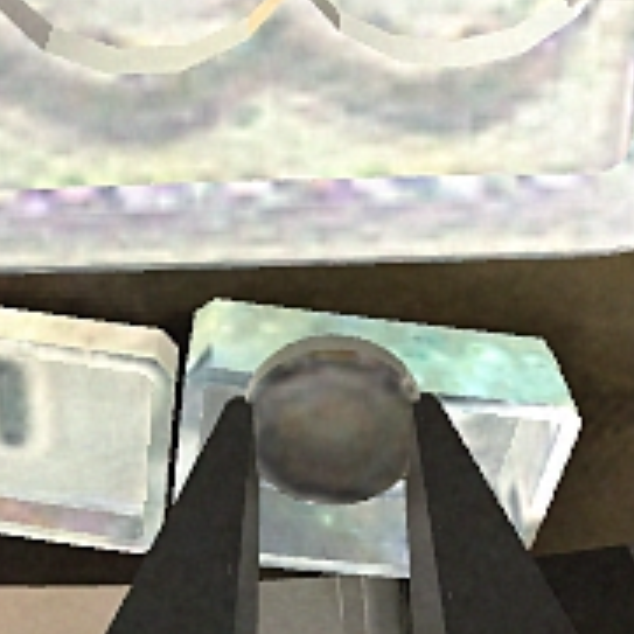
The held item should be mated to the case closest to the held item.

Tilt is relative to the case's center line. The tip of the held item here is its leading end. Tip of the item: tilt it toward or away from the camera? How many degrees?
Toward, 7°
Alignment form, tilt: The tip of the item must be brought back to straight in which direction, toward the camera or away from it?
The tip must be brought back 7° toward the camera.
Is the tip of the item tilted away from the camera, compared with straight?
Yes
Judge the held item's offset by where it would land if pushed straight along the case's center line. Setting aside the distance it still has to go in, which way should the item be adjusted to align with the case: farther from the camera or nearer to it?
Farther
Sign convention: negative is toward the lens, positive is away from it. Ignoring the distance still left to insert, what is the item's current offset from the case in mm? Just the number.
-8.4
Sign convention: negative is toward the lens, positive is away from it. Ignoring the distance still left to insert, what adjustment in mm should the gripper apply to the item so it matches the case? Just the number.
8.4
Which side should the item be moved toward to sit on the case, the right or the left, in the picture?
right
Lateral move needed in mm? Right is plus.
2.0 mm
